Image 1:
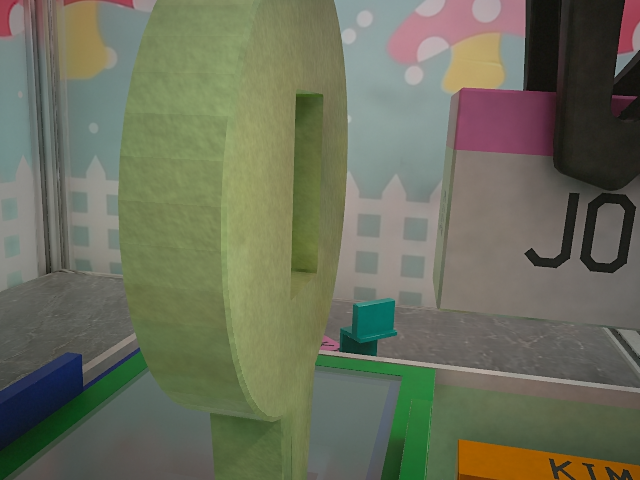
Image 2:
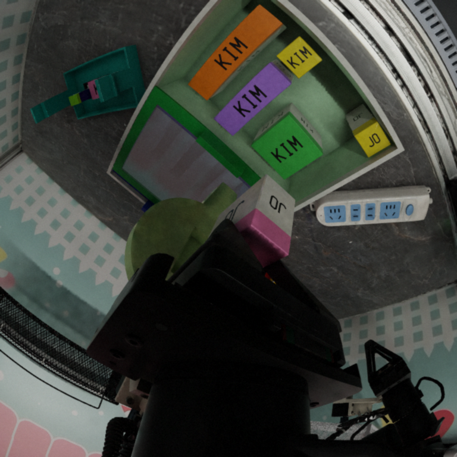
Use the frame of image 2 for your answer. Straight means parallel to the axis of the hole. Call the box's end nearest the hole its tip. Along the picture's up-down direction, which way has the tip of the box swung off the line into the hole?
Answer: Downward
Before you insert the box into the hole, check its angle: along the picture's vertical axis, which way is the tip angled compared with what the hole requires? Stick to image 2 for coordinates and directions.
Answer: Down
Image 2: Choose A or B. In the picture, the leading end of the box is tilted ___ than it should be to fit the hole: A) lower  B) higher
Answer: A
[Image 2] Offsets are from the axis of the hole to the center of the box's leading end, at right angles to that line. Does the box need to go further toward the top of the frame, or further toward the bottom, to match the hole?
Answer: Further toward the top
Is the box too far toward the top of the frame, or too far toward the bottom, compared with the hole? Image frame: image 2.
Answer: Too far toward the bottom
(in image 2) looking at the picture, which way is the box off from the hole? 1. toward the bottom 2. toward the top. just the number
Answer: 1
